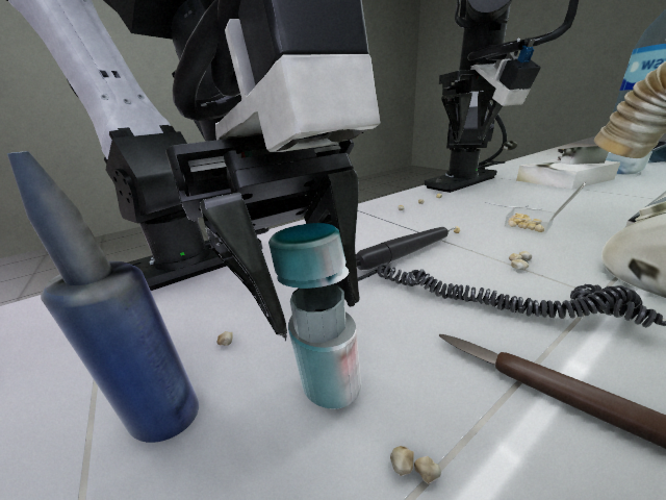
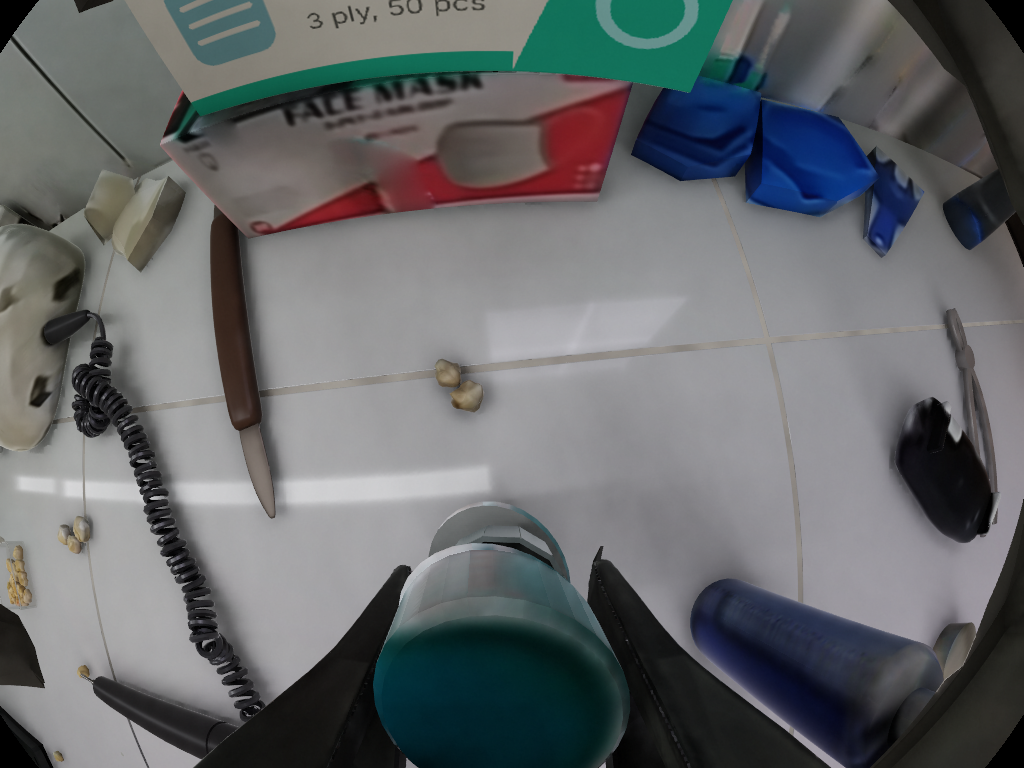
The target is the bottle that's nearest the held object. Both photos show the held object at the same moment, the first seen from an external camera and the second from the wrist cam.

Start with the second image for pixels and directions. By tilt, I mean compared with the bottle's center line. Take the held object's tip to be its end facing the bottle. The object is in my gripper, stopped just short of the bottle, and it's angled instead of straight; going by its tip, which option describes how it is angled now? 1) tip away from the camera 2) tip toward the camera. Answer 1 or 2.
2
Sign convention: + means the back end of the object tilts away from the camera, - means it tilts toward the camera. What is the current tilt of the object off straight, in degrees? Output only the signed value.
+10
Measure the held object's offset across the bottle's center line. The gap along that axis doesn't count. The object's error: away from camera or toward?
Away from the camera.
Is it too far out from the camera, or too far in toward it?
Too far out from the camera, 4.7 mm.
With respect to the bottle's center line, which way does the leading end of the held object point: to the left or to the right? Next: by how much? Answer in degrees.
0°
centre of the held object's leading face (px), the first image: (312, 273)
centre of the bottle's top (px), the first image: (317, 296)
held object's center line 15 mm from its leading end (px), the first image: (308, 247)
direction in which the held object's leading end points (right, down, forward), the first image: [0.13, 0.95, 0.30]
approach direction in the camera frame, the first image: [0.07, 0.89, 0.44]
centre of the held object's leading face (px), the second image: (496, 646)
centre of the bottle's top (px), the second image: (499, 604)
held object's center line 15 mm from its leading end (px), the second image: (492, 694)
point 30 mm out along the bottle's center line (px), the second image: (495, 662)
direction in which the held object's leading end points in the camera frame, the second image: [0.01, 0.05, 1.00]
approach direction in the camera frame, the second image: [-0.01, 0.22, 0.98]
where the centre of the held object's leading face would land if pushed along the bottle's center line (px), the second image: (498, 623)
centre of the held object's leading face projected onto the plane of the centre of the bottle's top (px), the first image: (314, 291)
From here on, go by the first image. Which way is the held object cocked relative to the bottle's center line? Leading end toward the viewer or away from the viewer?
toward
